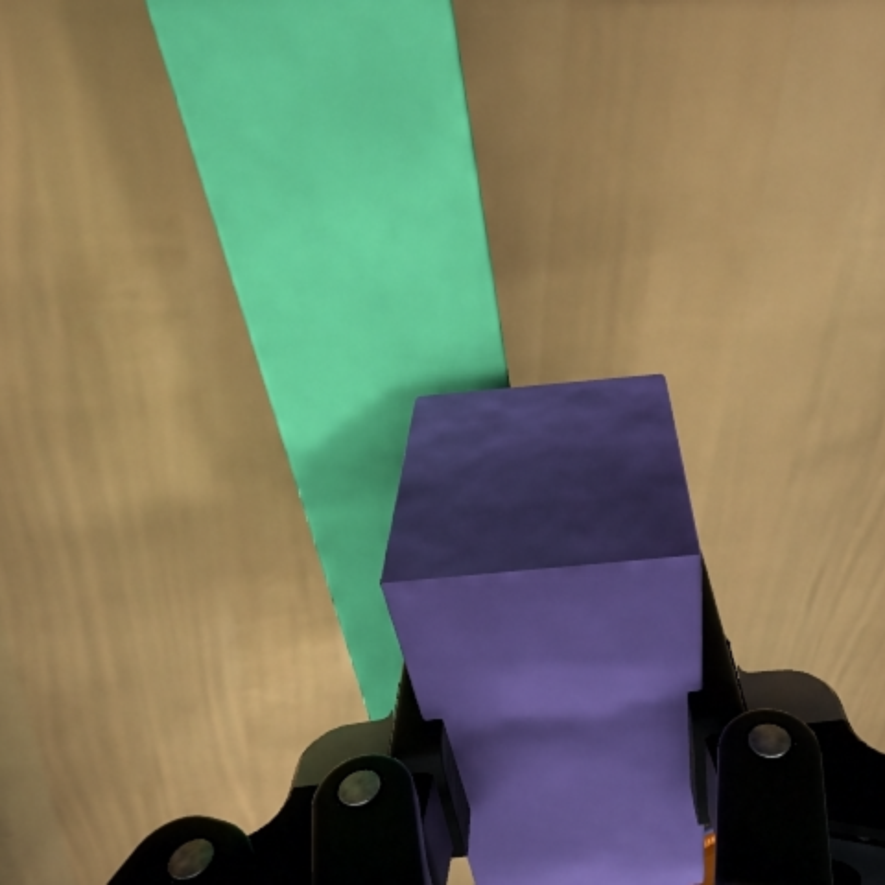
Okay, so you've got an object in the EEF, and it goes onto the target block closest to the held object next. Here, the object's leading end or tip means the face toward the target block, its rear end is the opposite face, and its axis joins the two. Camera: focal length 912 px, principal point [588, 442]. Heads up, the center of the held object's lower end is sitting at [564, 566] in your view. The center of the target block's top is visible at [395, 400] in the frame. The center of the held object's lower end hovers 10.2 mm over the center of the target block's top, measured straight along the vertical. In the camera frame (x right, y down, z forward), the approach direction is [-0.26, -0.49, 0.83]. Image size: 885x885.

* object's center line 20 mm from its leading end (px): [567, 659]
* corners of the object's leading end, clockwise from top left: [413, 396], [665, 373], [677, 692], [489, 709]
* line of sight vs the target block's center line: 27 degrees
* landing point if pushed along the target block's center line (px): [550, 531]

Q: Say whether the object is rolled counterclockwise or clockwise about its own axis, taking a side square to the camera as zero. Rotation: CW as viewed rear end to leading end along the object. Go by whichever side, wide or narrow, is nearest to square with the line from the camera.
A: counterclockwise

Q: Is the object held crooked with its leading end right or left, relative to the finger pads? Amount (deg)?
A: right, 2 degrees

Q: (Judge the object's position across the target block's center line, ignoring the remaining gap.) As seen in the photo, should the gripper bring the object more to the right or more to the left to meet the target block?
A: It should bring it more to the left.

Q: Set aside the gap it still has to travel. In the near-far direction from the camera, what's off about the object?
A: It's too far from the camera.

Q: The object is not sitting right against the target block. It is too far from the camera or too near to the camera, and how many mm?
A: Too far from the camera, by 34.1 mm.

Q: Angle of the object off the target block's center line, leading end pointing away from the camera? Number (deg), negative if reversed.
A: -4

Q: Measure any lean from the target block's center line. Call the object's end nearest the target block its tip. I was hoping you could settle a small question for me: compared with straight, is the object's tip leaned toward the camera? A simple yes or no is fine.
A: Yes

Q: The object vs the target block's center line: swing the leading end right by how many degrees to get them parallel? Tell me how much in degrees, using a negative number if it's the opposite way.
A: -14

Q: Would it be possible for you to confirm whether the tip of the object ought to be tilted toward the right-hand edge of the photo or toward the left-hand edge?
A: It ought to be tilted toward the left-hand edge.
